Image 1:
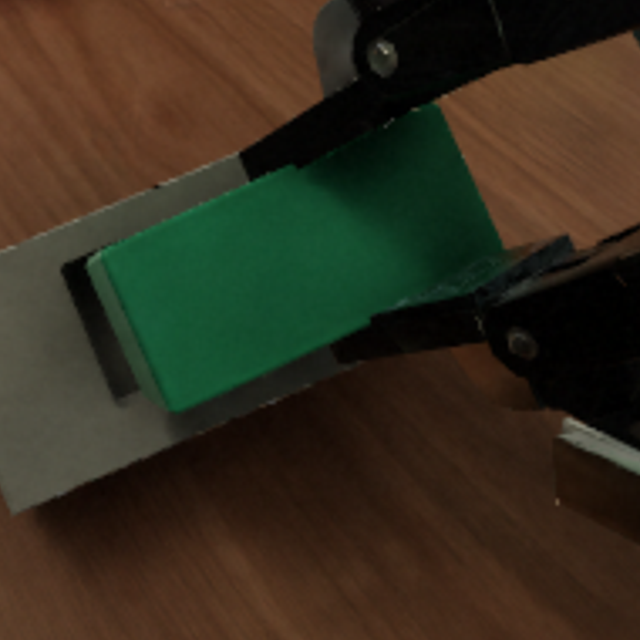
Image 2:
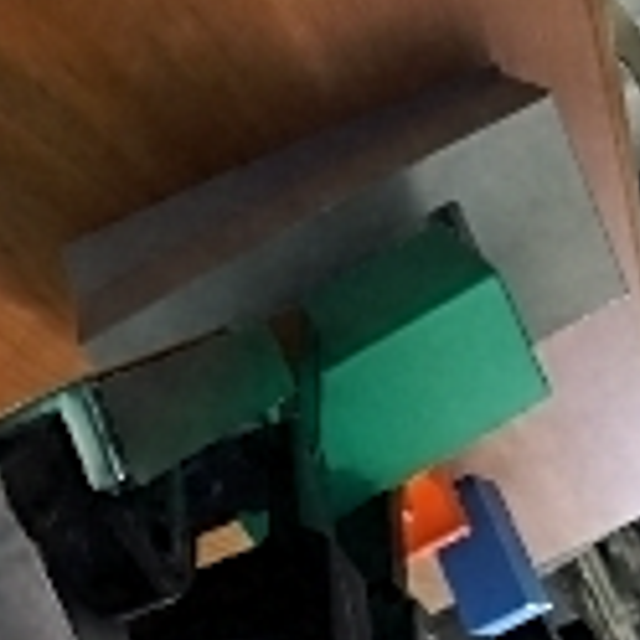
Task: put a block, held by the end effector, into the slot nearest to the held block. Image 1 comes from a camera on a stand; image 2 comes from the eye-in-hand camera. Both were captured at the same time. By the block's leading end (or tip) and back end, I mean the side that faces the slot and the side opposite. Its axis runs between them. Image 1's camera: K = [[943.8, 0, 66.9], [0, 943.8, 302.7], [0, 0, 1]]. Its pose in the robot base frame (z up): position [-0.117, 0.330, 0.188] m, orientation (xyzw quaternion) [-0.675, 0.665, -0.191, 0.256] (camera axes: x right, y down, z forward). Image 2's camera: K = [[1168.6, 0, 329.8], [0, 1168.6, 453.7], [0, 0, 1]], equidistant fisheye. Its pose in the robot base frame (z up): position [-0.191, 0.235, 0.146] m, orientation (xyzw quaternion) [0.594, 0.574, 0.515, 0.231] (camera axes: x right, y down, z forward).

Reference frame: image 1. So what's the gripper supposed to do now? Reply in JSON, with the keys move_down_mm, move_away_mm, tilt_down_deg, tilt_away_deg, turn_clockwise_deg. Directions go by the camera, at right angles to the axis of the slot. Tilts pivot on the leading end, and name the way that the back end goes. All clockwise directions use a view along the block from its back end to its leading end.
{"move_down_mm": 2.1, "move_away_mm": -3.3, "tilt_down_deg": 3, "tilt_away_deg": 2, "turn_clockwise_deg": 2}
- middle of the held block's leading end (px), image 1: [258, 265]
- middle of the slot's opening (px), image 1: [235, 276]
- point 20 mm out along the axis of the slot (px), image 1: [267, 277]
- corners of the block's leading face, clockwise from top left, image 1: [82, 262], [369, 132], [431, 268], [145, 401]
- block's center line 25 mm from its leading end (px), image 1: [298, 256]
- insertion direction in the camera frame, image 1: [-0.09, -0.04, 1.00]
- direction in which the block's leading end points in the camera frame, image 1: [-0.05, 0.02, 1.00]
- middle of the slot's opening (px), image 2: [348, 336]
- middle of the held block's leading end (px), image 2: [336, 355]
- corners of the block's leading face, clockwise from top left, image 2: [165, 377], [441, 217], [496, 335], [237, 486]
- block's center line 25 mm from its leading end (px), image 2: [373, 412]
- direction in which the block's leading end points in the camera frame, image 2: [-0.26, -0.47, 0.85]
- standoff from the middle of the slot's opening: 0.35 cm
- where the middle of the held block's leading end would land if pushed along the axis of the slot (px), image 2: [332, 348]
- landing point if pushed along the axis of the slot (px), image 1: [253, 265]
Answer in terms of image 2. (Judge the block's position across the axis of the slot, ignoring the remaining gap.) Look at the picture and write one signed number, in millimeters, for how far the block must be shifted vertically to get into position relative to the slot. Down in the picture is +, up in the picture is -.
-2.2 mm
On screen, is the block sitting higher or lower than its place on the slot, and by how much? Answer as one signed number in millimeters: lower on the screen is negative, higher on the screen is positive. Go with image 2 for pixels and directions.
-2.2 mm
